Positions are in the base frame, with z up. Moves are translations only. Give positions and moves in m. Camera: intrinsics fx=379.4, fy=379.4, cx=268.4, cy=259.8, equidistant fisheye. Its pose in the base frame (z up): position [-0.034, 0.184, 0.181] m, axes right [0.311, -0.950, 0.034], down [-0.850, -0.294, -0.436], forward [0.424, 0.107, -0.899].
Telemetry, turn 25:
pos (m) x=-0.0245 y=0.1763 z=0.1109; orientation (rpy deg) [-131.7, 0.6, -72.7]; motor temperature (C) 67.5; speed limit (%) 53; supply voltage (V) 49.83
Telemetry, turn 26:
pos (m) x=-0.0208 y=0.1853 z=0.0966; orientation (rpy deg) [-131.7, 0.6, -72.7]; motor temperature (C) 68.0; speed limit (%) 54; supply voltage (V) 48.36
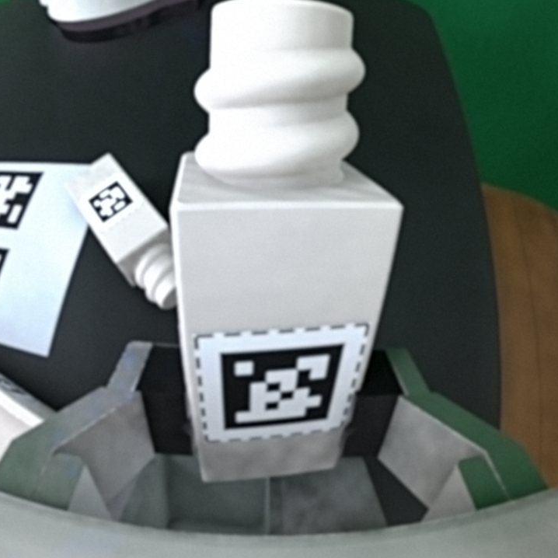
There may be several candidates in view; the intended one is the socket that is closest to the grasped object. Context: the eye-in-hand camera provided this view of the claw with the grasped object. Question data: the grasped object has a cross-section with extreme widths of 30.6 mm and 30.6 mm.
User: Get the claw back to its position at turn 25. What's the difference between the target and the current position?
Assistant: x=-0.0037 y=-0.0090 z=0.0143
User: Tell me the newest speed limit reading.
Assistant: 54%
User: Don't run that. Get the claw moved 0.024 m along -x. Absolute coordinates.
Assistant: x=-0.0448 y=0.1853 z=0.0966
